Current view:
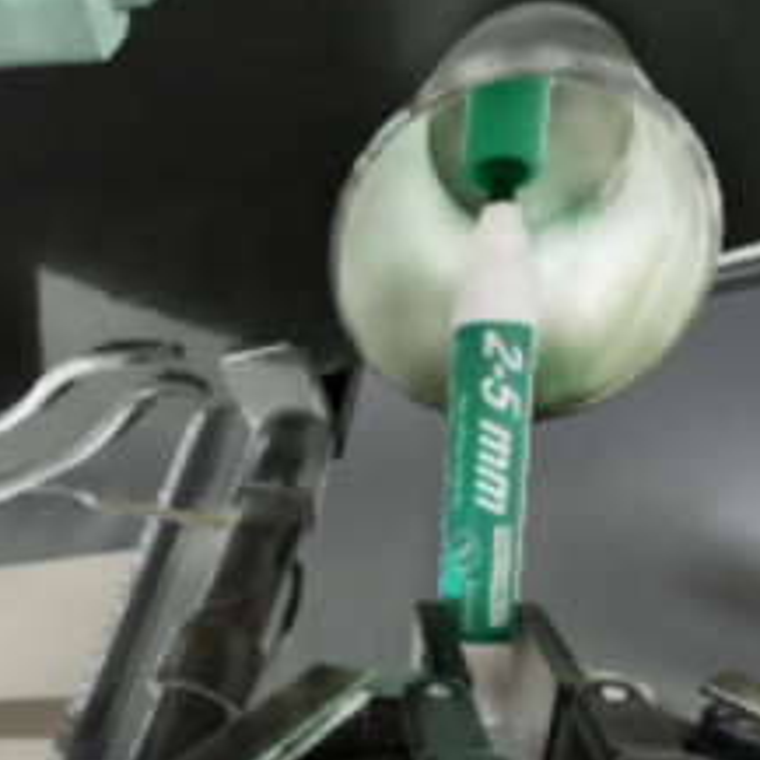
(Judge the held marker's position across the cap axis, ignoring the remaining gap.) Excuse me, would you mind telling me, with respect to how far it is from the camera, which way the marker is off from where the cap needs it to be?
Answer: Too near the camera
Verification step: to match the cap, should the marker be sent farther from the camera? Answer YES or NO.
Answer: YES
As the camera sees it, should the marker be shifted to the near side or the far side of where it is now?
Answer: the far side
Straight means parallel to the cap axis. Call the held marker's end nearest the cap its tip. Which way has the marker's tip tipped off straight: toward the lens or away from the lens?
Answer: Toward the lens, by 7°.
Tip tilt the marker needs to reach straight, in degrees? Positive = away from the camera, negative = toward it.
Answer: +7°
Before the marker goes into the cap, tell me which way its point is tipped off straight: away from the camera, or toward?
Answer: Toward
